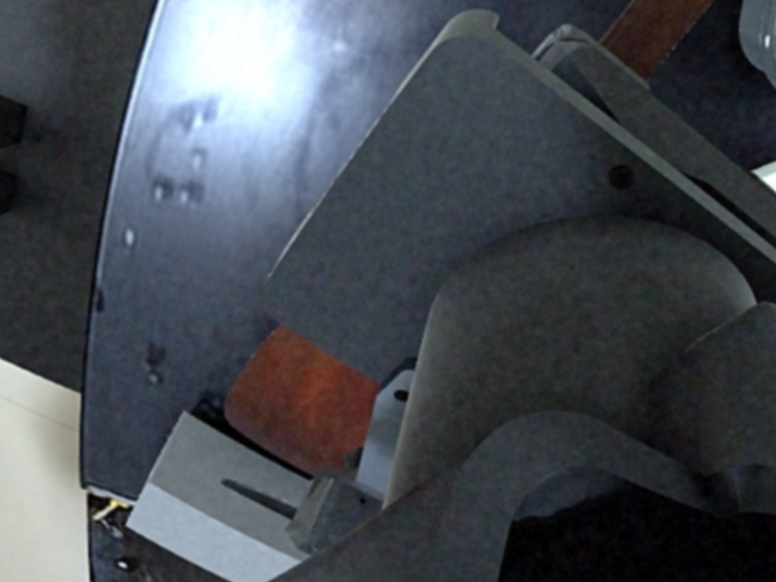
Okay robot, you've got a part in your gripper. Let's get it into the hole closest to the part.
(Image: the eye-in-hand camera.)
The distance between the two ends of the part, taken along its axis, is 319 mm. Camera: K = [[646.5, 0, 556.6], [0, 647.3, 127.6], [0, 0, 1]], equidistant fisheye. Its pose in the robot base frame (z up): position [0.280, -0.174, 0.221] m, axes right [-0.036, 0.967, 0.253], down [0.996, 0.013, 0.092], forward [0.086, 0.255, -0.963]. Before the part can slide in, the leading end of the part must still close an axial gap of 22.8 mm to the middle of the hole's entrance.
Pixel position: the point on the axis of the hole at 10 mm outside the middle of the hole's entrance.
[315, 508]
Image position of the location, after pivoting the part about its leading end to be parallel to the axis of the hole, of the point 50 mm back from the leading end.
[349, 399]
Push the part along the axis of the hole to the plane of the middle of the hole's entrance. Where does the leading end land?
[272, 488]
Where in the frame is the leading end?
[293, 464]
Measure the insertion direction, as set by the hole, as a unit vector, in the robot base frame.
[0.79, -0.53, -0.31]
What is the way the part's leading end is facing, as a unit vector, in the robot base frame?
[0.80, -0.56, -0.22]
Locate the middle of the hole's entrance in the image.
[305, 517]
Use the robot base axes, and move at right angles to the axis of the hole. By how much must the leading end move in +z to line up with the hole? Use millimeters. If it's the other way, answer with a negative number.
5.5
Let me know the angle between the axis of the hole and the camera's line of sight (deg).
36 deg
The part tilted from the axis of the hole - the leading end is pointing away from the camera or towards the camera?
towards
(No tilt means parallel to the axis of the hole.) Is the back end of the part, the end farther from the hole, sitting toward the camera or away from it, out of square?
Away from it
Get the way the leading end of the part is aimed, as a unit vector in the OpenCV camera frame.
[-0.63, 0.77, 0.14]
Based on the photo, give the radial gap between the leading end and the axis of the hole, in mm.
18.2 mm
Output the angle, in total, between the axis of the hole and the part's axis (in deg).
5 deg
